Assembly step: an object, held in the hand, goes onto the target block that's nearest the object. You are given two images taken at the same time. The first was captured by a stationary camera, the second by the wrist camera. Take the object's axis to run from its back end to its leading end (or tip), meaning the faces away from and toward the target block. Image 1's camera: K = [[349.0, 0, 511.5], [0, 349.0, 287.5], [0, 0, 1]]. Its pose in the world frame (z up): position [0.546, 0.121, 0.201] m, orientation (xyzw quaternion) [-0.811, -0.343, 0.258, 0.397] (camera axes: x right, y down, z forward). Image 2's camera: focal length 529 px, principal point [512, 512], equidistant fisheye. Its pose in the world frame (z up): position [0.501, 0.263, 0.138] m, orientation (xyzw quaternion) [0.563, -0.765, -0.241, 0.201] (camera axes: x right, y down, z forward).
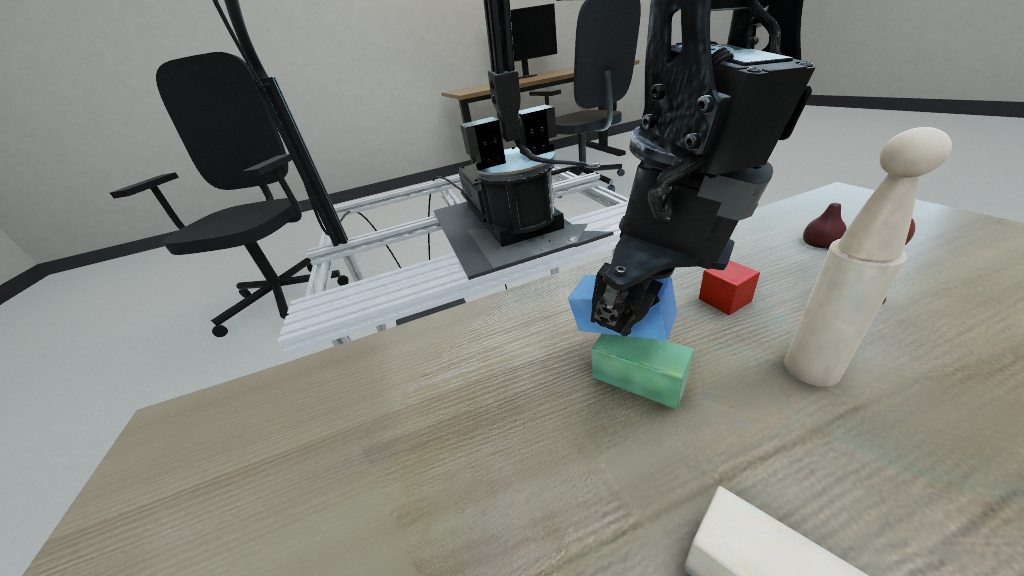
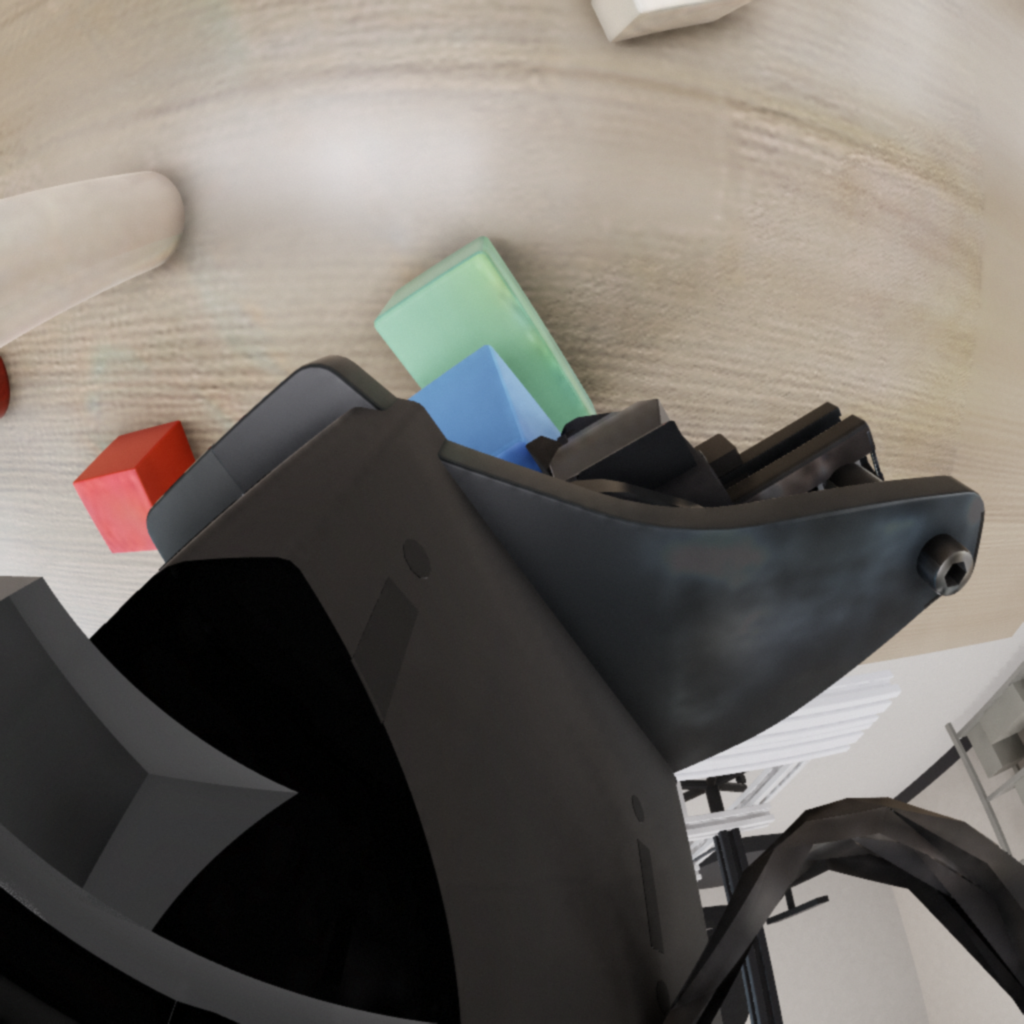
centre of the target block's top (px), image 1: [641, 347]
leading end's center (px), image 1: [626, 322]
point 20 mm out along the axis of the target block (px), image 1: [643, 324]
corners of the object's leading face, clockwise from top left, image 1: [594, 306], [678, 313], [666, 343], [578, 331]
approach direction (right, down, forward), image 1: [0.15, 0.82, 0.55]
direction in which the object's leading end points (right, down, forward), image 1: [0.35, 0.82, 0.46]
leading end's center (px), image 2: [513, 472]
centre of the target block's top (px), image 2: [499, 392]
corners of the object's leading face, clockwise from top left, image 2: [370, 422], [495, 336], [621, 512], [525, 566]
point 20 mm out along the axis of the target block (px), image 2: [501, 434]
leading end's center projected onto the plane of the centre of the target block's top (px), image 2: [510, 440]
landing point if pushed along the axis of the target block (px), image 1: [625, 338]
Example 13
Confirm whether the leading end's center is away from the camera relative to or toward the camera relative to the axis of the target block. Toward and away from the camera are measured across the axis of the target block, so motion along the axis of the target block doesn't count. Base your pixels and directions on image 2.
away
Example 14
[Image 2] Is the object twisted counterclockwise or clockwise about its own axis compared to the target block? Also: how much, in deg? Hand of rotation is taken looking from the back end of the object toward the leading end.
1° counterclockwise
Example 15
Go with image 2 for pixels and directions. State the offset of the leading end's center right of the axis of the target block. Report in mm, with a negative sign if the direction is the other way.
1.9
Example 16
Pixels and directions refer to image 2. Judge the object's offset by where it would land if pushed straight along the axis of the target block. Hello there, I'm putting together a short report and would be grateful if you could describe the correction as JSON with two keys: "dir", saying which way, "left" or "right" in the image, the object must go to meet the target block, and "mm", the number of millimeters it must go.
{"dir": "left", "mm": 1.9}
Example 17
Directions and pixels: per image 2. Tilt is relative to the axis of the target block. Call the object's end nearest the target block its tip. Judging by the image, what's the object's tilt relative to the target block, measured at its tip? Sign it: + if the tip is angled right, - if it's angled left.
-9°
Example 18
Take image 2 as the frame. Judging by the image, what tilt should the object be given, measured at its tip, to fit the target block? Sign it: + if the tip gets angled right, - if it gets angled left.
9°
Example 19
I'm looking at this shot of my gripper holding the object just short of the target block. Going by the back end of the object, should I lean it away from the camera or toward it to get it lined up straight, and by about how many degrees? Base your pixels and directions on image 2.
Toward the camera, 9°
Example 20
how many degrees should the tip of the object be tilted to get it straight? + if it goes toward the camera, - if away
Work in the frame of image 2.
-9°
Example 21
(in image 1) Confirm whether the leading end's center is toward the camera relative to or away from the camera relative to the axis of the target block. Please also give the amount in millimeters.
7.7 mm away
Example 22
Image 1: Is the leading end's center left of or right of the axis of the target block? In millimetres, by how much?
10.1 mm left
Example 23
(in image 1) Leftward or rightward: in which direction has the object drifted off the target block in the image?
Leftward
